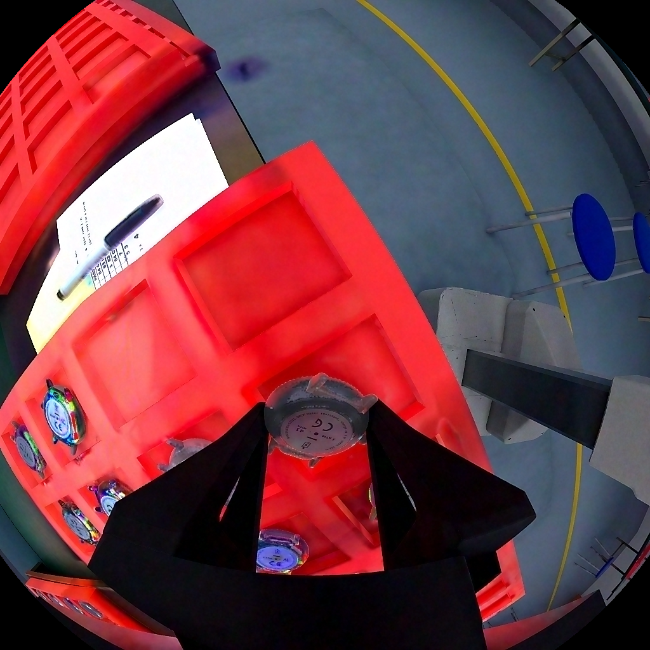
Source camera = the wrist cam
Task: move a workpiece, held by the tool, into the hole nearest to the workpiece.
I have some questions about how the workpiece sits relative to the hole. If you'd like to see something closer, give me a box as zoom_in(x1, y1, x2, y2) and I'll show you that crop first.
zoom_in(100, 170, 440, 510)
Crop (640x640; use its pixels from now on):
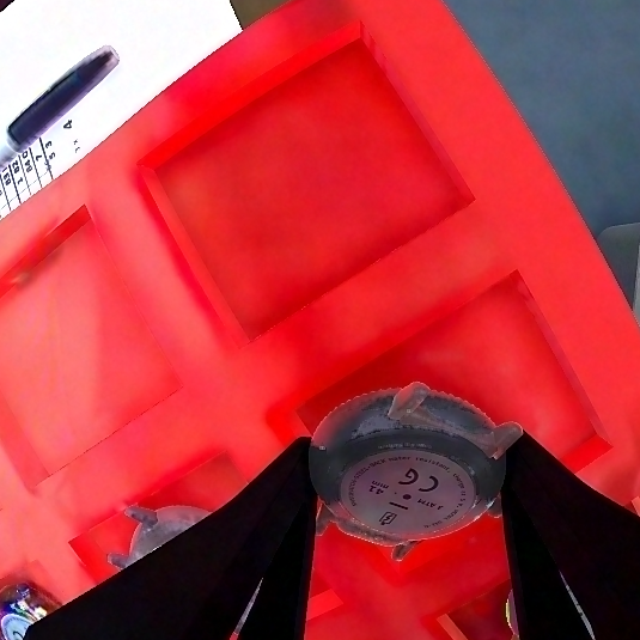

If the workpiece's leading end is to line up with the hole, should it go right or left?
right

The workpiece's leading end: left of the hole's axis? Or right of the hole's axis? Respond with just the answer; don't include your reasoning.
left

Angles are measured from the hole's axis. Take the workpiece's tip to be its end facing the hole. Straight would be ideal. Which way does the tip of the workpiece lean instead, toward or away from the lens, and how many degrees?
Toward the lens, 23°

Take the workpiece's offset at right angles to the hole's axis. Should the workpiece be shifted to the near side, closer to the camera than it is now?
No

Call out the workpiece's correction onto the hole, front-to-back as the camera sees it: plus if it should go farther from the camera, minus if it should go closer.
+3.5 mm

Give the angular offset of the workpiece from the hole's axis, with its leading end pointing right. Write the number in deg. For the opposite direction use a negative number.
9

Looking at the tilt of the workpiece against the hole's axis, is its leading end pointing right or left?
right
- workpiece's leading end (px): (407, 457)
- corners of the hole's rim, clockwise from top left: (278, 415), (517, 267), (615, 445), (400, 576)
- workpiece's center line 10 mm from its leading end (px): (407, 492)
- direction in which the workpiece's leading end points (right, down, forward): [-0.02, -0.46, 0.89]
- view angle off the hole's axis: 21 deg
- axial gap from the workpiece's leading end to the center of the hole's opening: 14.0 mm
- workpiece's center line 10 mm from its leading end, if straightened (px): (410, 476)
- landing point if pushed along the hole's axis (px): (404, 437)
